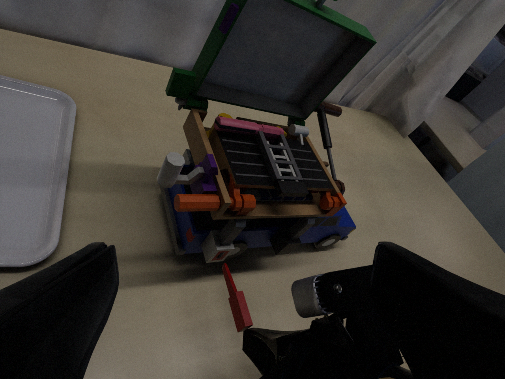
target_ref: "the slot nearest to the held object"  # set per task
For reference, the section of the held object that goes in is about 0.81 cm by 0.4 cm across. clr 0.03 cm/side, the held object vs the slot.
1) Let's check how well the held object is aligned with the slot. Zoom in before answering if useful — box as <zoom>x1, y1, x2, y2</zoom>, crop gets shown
<zoom>170, 210, 270, 310</zoom>
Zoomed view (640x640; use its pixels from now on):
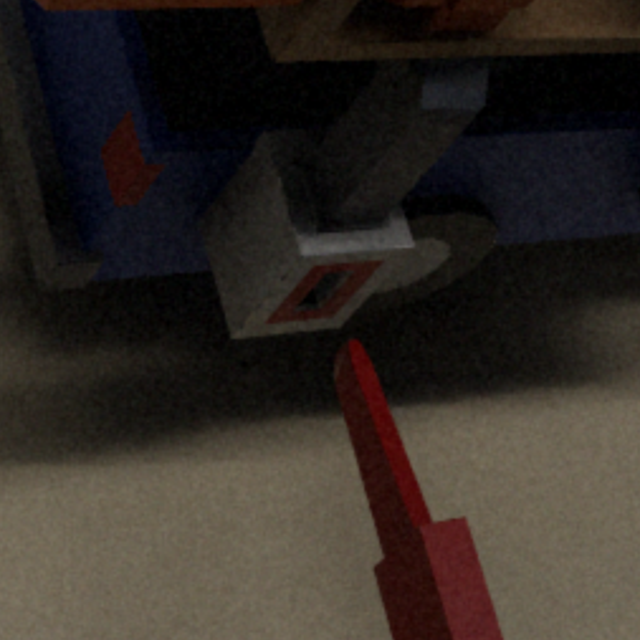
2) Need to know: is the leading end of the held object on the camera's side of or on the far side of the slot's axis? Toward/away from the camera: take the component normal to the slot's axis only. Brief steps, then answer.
Leading end at (346,346), slot at (324,291)
Gap along the axis ≈ 7.3 mm
Pushed straight in, it lands at (334,308)
Its miss has a component of 19.3 px away from the camera
Scale that way ≈ 2.18 px/mm
Offset = 19.3 / 2.18 = 8.9 mm
So: Far side
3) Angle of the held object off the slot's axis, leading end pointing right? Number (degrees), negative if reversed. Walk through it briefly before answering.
Leading end at (346,346)
50 mm back along its center line: (428,632)
If it were straight, that would be at (430,631)
The difference has a component of 2.1 px left
At about 6.3 px/mm, that's 2.1 / 6.3 = 0.3 mm
Its rear end leans asin(0.3 / 50) = 0° that way
So: 0
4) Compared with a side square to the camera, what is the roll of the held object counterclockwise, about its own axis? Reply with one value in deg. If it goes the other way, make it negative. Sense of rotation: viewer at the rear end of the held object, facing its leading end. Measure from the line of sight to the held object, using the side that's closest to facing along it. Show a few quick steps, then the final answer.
Across its leading end, its midline runs from (340,347) to (352,346)
Square to the camera, that would run from (339,348) to (352,344)
So it's rolled about 30° clockwise
So: -30
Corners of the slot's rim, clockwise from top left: (327,273), (353,271), (320,309), (294,311)
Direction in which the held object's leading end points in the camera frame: [-0.31, -0.80, 0.51]
